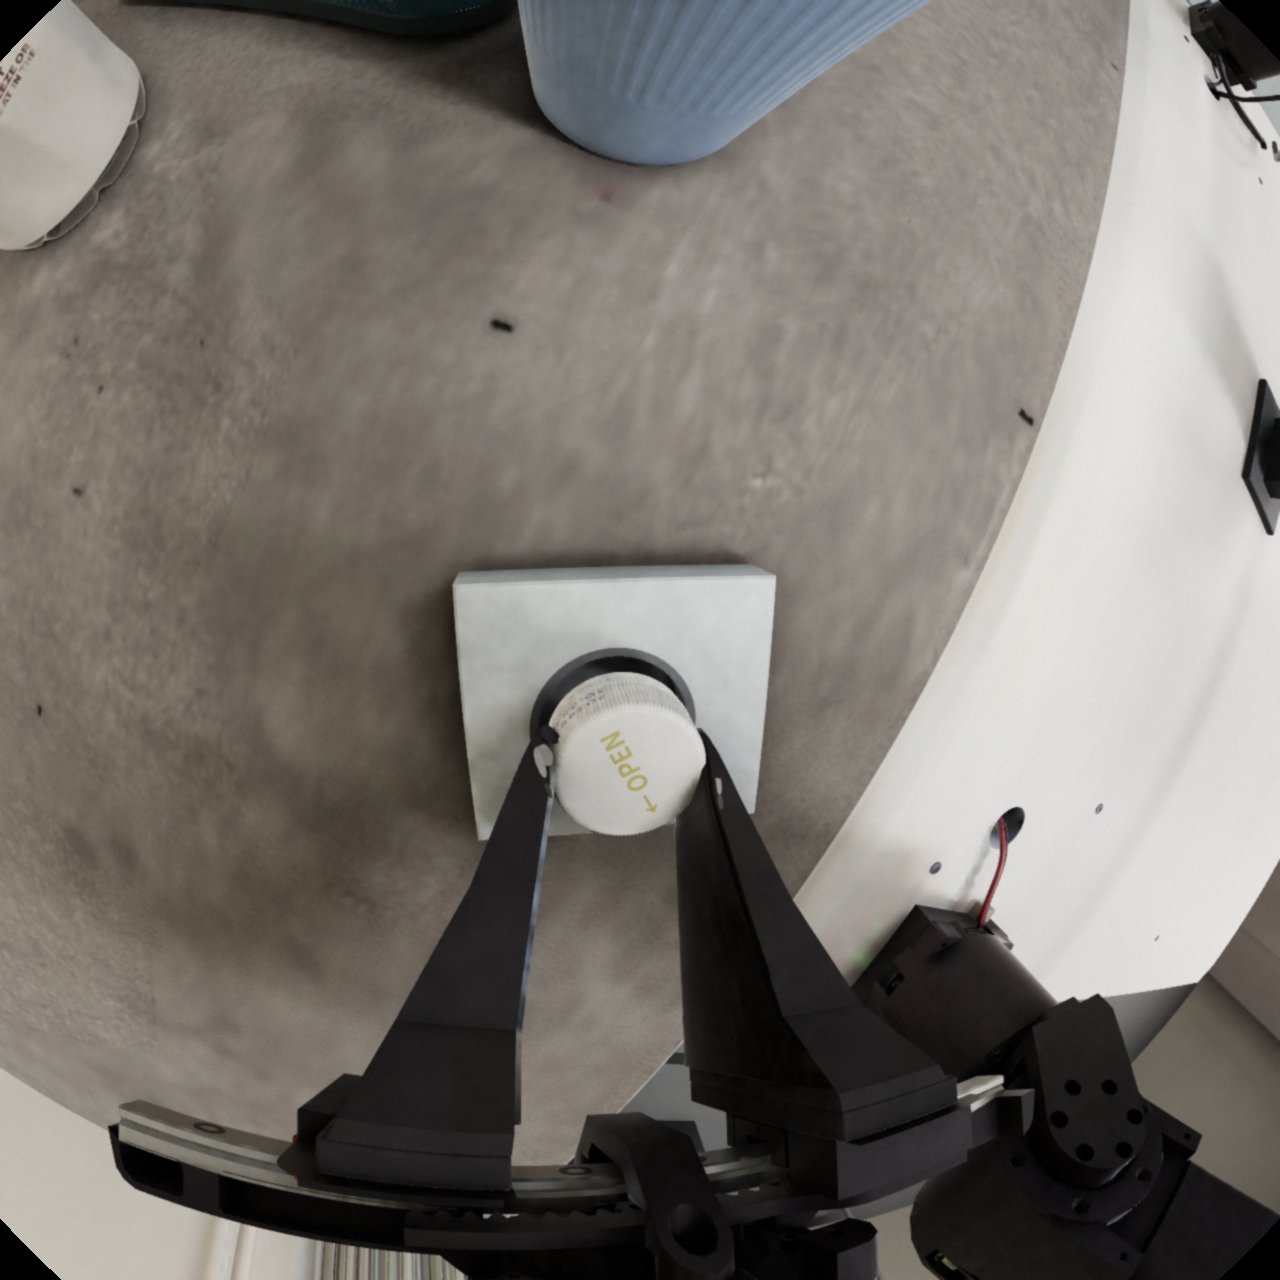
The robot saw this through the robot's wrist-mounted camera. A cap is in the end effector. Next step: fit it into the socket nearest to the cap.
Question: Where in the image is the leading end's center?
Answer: [618, 737]
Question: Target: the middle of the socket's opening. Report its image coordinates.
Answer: [614, 728]
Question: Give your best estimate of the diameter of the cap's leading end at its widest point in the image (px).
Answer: 143 px
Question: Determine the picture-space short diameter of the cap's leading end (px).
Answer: 123 px
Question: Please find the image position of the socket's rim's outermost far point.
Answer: [638, 787]
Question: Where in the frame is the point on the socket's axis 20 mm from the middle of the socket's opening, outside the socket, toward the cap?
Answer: [631, 770]
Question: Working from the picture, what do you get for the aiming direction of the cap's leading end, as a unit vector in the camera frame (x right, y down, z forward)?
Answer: [-0.19, -0.33, 0.93]
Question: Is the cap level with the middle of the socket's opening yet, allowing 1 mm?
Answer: no
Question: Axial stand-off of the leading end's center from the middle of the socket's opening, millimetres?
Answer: 12 mm
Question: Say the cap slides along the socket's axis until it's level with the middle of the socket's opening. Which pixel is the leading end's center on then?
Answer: [609, 715]
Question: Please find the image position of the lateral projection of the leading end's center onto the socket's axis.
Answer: [623, 751]
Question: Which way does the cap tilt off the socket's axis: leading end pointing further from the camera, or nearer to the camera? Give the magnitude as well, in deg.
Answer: nearer, 2°
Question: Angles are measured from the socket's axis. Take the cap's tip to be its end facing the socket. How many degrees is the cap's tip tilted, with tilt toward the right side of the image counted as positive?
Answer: 2°
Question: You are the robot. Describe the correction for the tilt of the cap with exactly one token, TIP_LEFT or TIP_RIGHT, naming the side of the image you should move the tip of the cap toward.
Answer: TIP_LEFT
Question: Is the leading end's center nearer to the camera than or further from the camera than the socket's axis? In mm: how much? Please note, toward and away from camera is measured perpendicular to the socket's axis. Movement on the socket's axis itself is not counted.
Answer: nearer, 4 mm
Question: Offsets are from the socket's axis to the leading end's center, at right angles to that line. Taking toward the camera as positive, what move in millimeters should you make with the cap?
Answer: -4 mm
